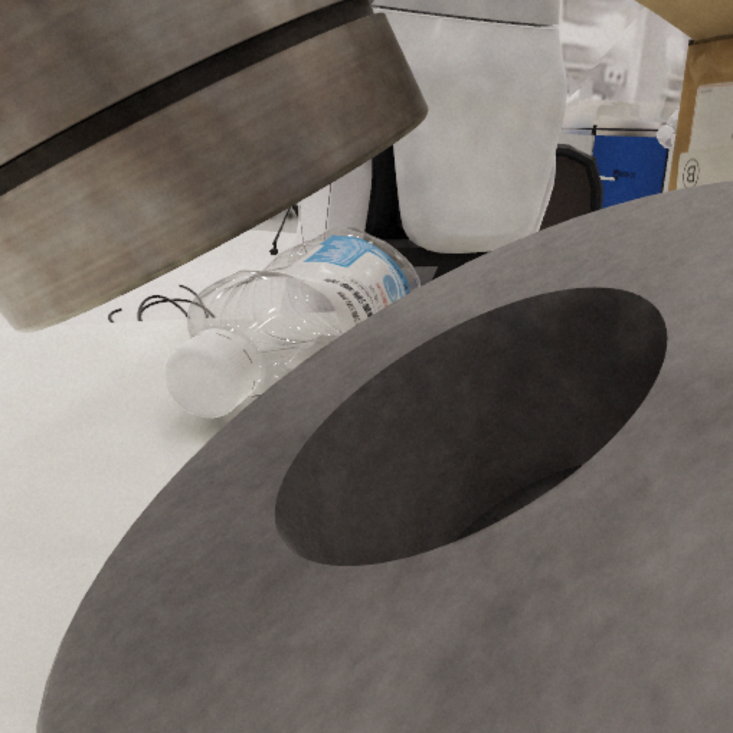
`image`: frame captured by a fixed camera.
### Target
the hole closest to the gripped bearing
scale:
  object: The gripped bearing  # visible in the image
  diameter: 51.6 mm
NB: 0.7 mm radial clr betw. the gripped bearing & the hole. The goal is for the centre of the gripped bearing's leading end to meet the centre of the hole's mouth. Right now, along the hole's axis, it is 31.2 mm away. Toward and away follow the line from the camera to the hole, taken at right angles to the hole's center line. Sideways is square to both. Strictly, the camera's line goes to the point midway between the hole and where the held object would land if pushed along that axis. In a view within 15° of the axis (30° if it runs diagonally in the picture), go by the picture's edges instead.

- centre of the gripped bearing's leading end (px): [232, 215]
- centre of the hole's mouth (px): [460, 403]
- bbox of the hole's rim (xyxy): [274, 288, 667, 566]
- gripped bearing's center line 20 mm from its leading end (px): [122, 39]
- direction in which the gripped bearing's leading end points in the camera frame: [0.41, 0.79, 0.44]
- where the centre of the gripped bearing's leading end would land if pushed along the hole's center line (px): [371, 421]
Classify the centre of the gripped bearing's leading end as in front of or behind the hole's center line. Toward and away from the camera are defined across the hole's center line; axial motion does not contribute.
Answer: behind
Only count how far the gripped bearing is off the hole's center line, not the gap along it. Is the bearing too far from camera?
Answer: Yes
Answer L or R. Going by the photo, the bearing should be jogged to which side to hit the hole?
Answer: R
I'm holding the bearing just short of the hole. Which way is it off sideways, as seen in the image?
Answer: Left.
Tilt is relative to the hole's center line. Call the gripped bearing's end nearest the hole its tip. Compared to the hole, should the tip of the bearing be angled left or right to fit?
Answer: Right.
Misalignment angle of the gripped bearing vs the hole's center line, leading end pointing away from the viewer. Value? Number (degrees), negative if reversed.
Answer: 0
